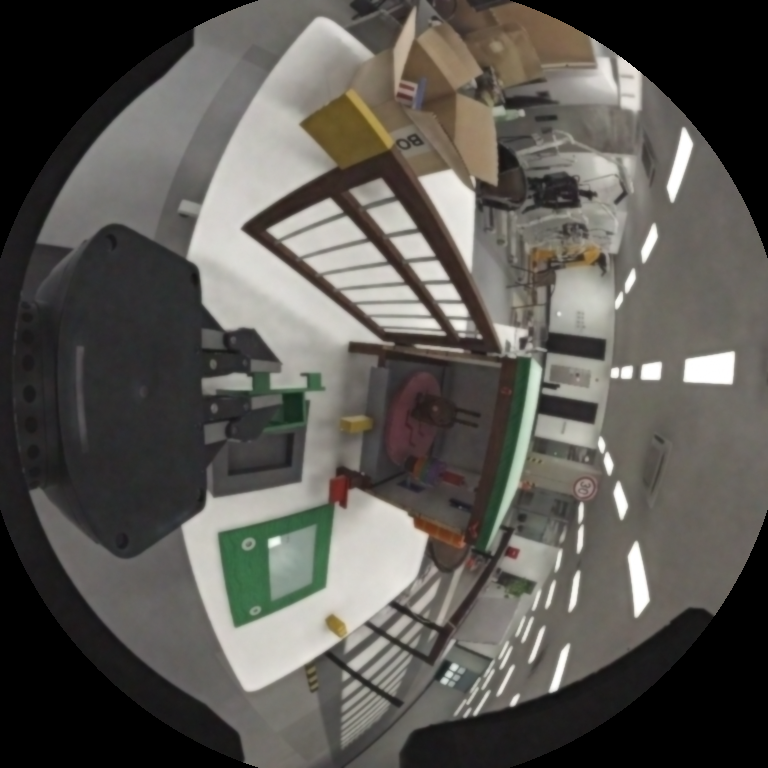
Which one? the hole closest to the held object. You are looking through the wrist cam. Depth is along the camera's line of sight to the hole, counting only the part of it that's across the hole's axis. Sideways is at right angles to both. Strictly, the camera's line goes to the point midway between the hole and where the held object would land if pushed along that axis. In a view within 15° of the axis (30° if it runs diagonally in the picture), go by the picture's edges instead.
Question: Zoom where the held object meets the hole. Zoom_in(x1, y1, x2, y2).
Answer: zoom_in(80, 210, 360, 490)
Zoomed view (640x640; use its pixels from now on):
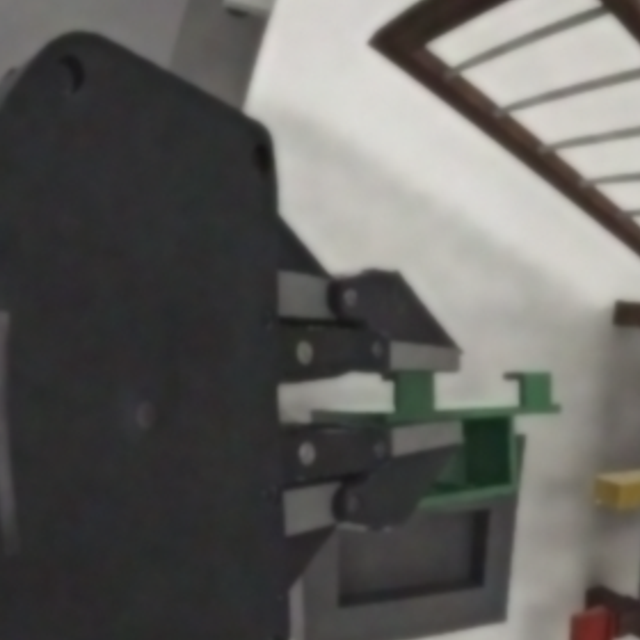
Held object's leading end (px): (394, 449)
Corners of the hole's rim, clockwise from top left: (339, 517), (490, 508), (483, 587), (337, 608)
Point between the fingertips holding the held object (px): (416, 396)
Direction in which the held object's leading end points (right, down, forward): [-0.83, 0.00, 0.55]
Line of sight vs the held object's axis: 30 degrees
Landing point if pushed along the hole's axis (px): (377, 440)
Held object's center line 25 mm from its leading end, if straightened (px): (427, 467)

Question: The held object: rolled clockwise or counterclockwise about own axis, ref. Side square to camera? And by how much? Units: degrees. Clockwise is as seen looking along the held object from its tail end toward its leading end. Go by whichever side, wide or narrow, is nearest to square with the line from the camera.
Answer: 11 degrees counterclockwise

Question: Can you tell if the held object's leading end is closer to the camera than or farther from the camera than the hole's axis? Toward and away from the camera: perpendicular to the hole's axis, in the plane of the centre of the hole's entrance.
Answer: Closer

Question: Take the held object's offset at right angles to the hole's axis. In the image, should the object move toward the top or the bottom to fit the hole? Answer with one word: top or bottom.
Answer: bottom

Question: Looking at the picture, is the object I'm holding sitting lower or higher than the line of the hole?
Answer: higher

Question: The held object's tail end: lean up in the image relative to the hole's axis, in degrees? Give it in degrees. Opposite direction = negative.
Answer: 10

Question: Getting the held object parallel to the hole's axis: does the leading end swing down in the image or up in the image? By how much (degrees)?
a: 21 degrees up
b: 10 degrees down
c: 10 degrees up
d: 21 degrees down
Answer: c

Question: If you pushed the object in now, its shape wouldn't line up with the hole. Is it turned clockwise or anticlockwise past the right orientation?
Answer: It's turned anticlockwise past it.

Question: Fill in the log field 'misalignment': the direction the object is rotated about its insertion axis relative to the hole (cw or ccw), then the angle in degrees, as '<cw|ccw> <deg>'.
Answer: ccw 5
